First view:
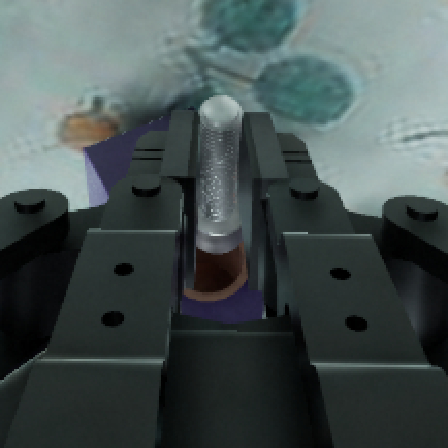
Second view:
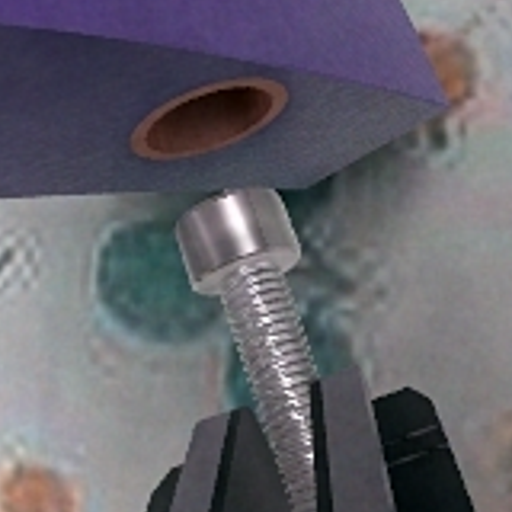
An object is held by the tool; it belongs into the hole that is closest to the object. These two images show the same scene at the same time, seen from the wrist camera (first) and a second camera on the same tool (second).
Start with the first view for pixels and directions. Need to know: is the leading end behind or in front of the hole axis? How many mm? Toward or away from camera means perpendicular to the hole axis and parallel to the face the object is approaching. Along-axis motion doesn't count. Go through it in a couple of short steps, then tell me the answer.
The first view: leading end at (216, 226), hole at (207, 258)
The second view: leading end at (226, 212), hole at (209, 121)
Let g be the gap along the axis, d the offset away from the first view's camera, and s the offset to the right in the first view
s ≈ 2.3 mm
In the first view it looks 8.3 mm out along the axis: 0.55 g + 0.84 d - 0.01 s = 8.3
In the second view it looks 13.6 mm out along the axis: 0.92 g + 0.38 d + 0.05 s = 13.6
Solving: g = 14.5 mm, d = 0.4 mm
So: Behind, 0.4 mm

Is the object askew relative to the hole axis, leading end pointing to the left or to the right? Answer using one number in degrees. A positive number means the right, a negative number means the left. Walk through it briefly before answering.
Leading end at (216, 226)
50 mm back along its center line: (221, 110)
If it were straight, that would be at (224, 92)
The difference has a component of 2.8 px to the left
At about 4.37 px/mm, that's 2.8 / 4.37 = 0.6 mm
Its tail end leans asin(0.6 / 50) = 1° that way, so its leading end points to the right
So: 1

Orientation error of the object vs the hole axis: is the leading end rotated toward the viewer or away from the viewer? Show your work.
If it were straight, the object would be seen about 36° from end-on
It's seen about 29° from end-on
Its tail end leans 36 - 29 = 7° toward the viewer, so its leading end points away from the viewer
So: Away

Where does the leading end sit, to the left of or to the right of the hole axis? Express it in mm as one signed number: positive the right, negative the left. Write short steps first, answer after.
Leading end at (216, 226), hole at (207, 258)
Gap along the axis ≈ 14.4 mm
Pushed straight in, it lands at (214, 257)
Its miss has a component of 7.9 px to the right
Scale that way ≈ 3.48 px/mm
Offset = 7.9 / 3.48 = 2.3 mm
So: 2.3
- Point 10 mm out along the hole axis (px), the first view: (208, 237)
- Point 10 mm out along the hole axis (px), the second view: (230, 179)
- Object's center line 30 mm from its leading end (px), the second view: (292, 402)
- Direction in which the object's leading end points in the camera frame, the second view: [-0.31, -0.93, 0.21]
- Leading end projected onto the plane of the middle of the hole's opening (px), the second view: (197, 128)
